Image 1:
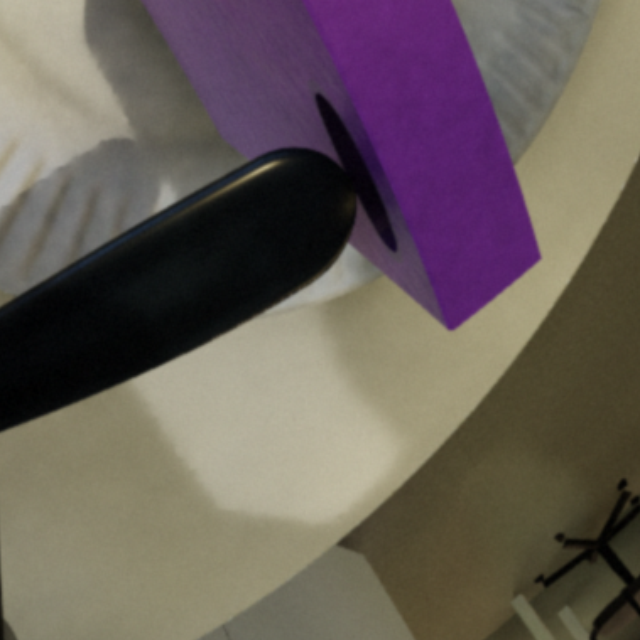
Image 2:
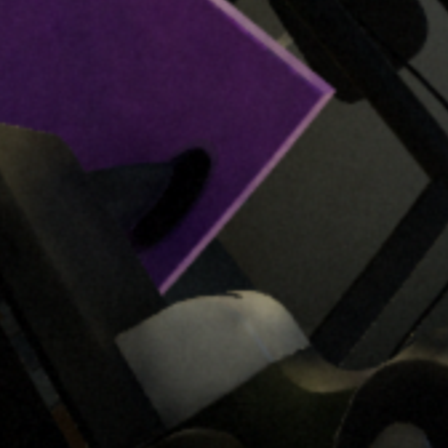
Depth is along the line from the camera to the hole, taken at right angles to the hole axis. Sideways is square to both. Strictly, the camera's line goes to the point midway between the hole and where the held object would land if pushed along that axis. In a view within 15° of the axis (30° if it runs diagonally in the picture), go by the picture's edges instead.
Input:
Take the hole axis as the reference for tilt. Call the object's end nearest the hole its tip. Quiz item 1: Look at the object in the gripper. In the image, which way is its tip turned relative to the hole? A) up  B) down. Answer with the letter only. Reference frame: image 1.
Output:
B
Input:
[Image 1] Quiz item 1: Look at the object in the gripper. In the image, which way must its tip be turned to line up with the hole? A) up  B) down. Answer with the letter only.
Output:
A
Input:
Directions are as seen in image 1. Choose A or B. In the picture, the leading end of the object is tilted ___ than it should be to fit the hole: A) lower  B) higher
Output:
A
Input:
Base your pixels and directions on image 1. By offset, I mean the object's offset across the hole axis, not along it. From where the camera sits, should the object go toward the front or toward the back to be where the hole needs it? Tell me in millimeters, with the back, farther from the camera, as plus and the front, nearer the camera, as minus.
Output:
-1.9 mm
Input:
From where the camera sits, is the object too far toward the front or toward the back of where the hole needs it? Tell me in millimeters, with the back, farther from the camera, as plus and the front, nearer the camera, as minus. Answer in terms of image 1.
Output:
+1.9 mm
